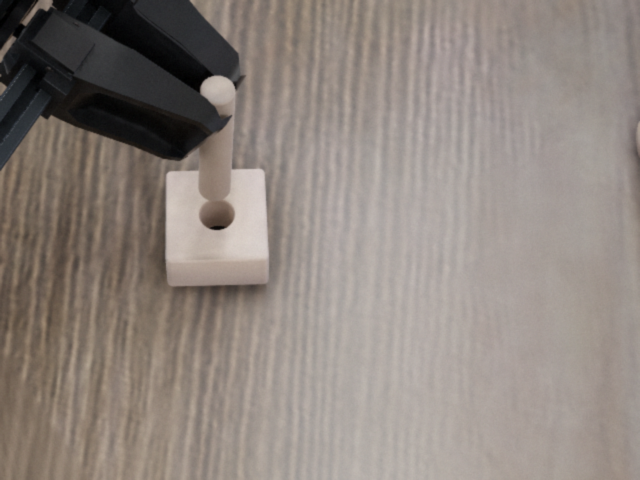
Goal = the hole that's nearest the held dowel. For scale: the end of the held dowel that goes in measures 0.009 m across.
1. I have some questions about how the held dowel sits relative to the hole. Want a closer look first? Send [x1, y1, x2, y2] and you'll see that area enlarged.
[170, 110, 310, 250]
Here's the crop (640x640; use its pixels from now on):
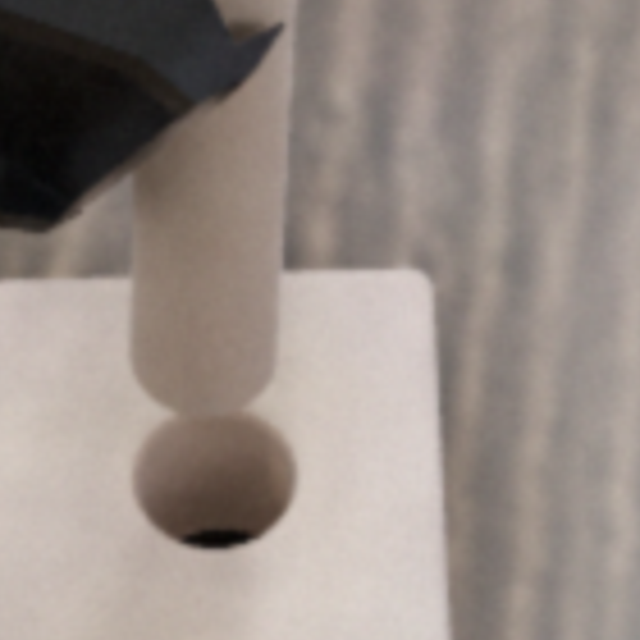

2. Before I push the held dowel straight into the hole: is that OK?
Not yet. Swing the held dowel's upper end 3 deg left, pivoting on its leading end. Then slide it straight in.
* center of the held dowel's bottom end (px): (203, 354)
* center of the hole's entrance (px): (214, 474)
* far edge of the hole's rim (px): (212, 405)
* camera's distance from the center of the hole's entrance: 51.1 cm
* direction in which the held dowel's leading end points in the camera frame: [-0.08, 0.47, 0.88]
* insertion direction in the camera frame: [-0.03, 0.50, 0.87]
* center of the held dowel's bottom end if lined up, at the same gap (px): (209, 351)
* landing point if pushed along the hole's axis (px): (208, 478)
